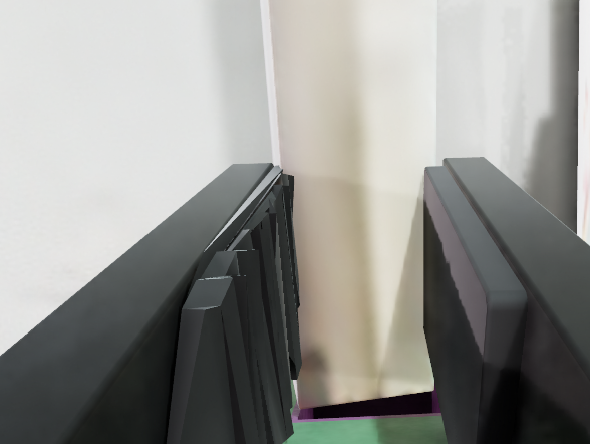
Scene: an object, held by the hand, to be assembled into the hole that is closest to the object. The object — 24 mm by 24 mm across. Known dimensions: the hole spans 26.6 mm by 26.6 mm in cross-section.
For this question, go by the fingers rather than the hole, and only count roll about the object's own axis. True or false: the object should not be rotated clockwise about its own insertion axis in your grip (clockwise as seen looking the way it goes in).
False
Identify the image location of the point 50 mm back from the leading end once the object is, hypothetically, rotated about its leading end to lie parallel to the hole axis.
(343, 104)
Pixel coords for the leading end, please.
(354, 371)
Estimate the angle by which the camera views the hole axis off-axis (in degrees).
73°
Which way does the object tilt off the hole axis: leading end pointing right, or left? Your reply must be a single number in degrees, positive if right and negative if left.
0
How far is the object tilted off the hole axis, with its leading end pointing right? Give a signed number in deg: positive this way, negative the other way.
0
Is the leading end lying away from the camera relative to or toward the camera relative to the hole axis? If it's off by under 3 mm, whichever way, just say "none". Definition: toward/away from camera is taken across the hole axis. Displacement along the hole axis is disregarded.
none
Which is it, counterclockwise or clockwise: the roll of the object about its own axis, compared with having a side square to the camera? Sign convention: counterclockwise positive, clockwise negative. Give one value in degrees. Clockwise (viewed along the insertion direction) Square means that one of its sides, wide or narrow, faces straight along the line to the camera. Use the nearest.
11
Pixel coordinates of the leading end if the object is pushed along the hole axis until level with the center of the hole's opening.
(355, 394)
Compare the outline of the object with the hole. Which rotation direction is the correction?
Clockwise
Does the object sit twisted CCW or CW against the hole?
It sits twisted 12° CCW.
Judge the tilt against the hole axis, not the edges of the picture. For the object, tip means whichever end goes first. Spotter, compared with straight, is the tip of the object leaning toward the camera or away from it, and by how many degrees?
Away from the camera, 10°
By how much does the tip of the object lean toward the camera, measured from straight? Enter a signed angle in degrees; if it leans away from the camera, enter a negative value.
-10°
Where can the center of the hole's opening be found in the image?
(373, 392)
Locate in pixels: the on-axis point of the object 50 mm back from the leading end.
(344, 96)
